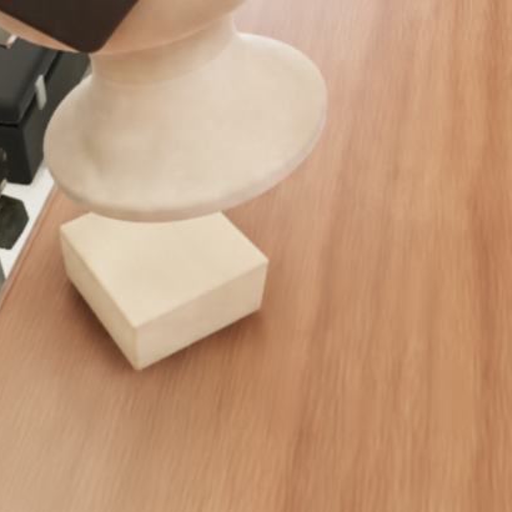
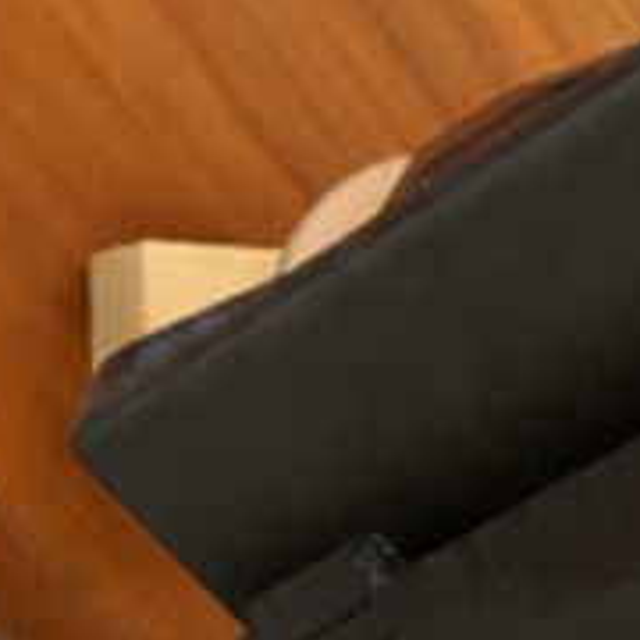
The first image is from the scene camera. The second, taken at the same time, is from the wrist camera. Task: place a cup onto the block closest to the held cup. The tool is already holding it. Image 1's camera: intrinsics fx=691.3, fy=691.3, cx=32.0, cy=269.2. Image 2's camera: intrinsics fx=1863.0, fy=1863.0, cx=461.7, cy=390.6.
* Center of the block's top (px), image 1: (158, 241)
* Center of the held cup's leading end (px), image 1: (179, 130)
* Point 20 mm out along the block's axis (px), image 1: (158, 161)
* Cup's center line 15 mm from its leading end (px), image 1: (160, 44)
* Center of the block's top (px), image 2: (249, 358)
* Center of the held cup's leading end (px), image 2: (423, 335)
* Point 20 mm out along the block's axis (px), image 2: (338, 344)
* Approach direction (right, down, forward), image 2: [-0.62, 0.07, 0.78]
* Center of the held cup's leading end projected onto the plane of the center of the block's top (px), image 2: (284, 356)
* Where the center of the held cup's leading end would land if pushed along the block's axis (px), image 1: (176, 258)

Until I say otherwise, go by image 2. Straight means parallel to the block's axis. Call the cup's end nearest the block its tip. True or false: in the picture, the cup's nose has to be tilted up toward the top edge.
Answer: False

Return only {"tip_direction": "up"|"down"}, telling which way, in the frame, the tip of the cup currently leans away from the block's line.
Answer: {"tip_direction": "up"}

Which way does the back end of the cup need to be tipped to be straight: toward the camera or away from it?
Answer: The back end needs to be tipped away from the camera.

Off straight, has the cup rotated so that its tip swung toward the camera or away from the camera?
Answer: Away from the camera

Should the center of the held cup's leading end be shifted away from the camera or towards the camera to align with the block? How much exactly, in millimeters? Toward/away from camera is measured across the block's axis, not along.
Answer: 5.3 mm towards

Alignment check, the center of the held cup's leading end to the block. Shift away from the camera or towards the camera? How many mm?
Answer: 5.3 mm towards
